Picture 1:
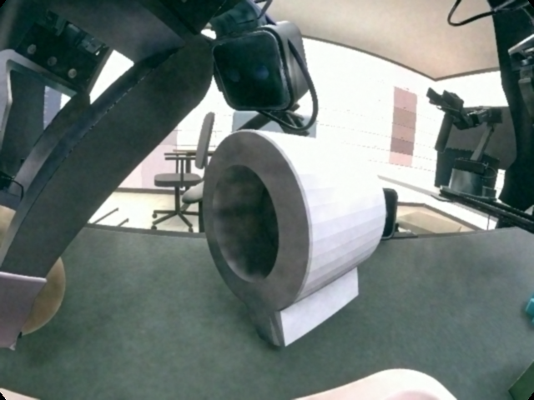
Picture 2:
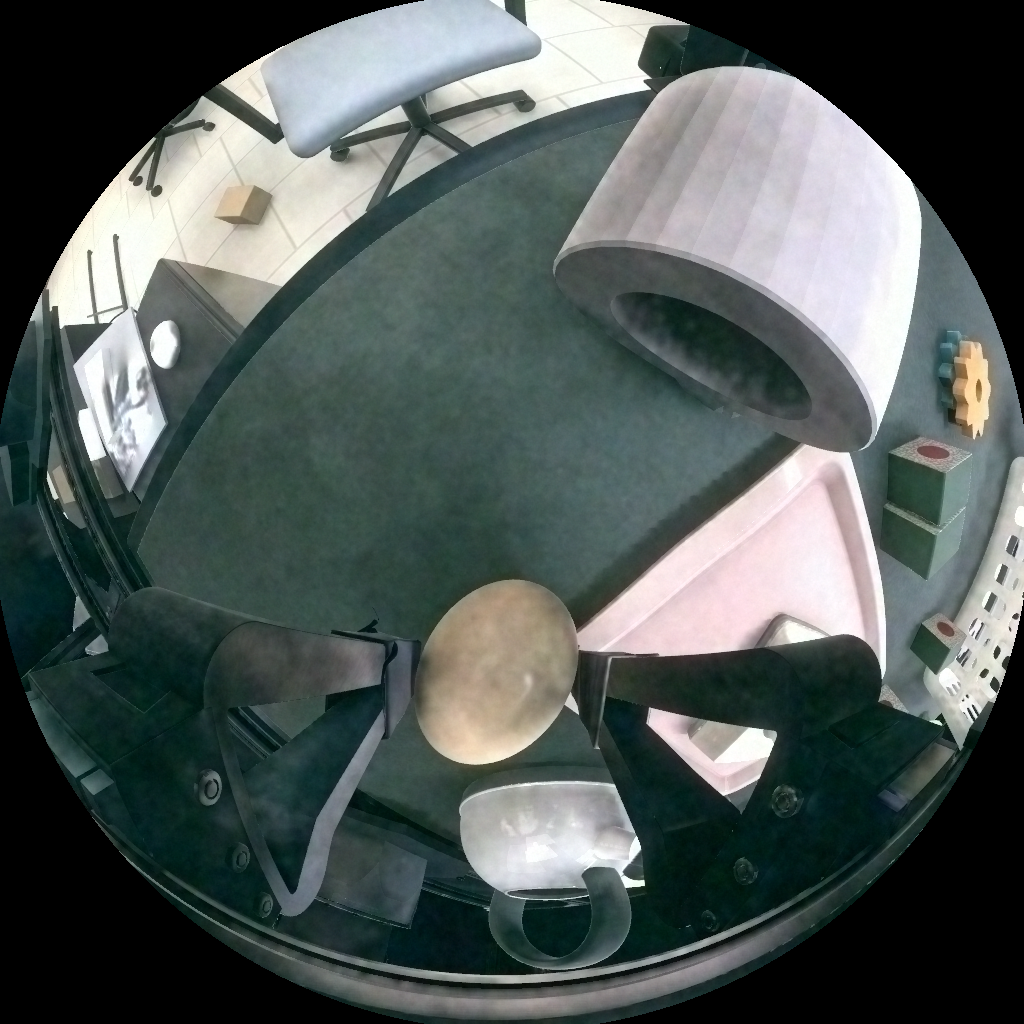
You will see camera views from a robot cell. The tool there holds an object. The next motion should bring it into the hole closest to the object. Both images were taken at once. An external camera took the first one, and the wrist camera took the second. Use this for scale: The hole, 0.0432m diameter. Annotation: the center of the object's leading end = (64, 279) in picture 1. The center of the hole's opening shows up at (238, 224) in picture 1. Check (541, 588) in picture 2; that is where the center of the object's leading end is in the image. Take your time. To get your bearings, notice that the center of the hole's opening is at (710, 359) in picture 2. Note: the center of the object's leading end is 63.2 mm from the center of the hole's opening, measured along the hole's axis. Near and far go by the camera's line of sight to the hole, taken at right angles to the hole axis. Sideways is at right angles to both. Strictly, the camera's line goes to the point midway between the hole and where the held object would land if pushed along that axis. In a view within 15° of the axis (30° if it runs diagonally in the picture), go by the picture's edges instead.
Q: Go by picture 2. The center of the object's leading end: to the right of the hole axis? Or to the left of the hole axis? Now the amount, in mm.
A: 7.3 mm left
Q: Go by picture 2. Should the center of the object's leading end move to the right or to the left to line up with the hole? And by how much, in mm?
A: 7.3 mm right
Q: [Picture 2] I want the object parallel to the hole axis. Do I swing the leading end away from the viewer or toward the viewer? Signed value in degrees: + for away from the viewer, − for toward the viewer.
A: -11.7
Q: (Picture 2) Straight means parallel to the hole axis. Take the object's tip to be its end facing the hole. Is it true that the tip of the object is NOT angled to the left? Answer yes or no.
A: no
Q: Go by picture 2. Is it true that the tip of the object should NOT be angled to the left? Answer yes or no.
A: yes
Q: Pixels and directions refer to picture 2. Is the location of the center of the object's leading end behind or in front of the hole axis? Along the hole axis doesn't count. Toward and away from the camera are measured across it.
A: Behind
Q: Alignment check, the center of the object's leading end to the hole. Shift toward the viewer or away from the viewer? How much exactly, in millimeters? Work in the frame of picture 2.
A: 9.0 mm toward
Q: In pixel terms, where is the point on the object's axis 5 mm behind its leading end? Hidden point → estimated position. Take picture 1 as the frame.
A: (51, 278)
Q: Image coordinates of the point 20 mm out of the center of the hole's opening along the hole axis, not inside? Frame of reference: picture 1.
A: (186, 234)
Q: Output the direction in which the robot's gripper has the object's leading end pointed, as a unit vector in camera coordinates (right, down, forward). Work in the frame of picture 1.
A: [0.73, 0.12, 0.67]
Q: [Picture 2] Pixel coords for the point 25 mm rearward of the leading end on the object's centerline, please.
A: (499, 665)
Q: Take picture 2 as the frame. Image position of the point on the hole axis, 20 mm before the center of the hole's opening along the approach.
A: (664, 448)
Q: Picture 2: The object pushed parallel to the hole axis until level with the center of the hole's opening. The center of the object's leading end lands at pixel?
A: (673, 352)
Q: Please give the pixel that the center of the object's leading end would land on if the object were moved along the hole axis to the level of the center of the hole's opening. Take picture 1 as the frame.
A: (232, 247)
